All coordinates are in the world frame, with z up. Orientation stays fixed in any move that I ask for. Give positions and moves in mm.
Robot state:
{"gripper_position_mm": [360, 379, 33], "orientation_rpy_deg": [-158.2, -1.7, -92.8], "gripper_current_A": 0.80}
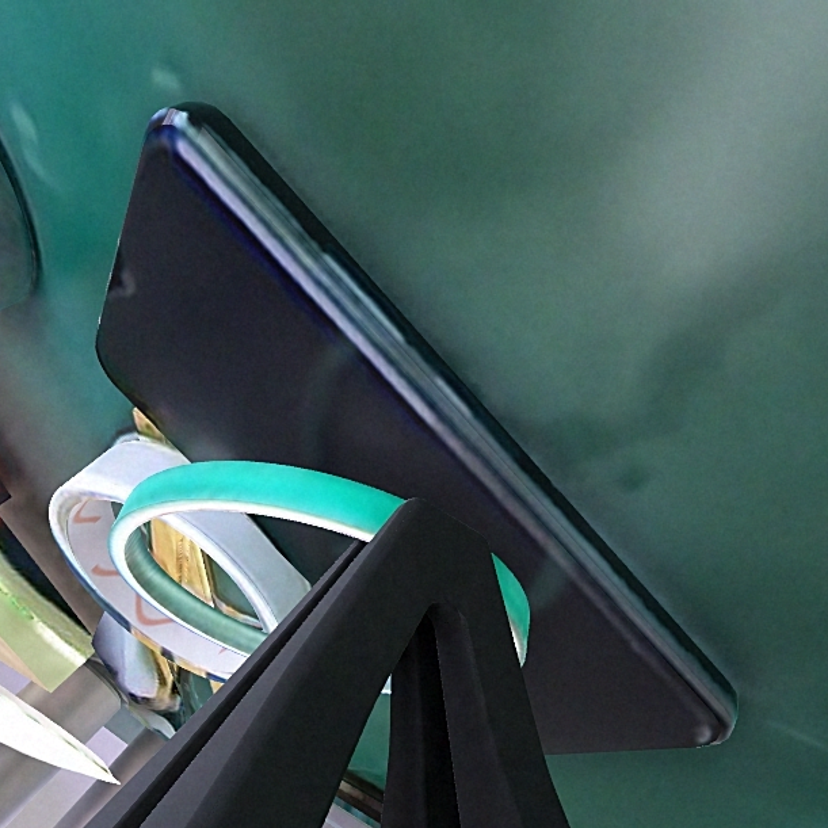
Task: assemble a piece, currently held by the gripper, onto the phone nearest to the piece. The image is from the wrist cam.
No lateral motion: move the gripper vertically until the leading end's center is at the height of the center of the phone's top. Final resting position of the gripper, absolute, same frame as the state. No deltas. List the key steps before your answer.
Now at [360, 379, 33]
Move by [0, 0, -20]
x: 360 + 0 = 360
y: 379 + 0 = 379
z: 33 - 20 = 13
=> [360, 379, 13]
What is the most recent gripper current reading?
0.80 A
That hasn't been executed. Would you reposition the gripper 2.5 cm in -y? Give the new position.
[360, 354, 33]
